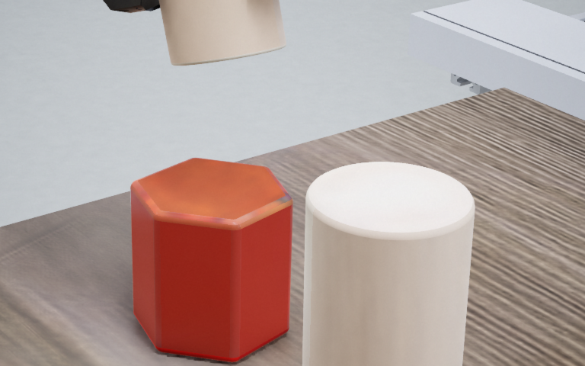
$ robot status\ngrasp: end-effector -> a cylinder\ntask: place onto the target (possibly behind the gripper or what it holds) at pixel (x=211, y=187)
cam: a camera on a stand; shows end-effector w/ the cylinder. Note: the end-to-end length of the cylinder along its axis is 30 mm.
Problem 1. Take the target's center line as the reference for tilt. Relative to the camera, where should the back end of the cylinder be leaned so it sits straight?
Toward the camera
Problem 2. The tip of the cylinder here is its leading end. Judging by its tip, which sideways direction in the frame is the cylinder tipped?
Right
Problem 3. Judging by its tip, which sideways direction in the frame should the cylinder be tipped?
Left
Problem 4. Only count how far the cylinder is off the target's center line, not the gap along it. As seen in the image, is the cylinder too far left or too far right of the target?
Too far right
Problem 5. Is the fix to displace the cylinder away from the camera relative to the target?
Yes
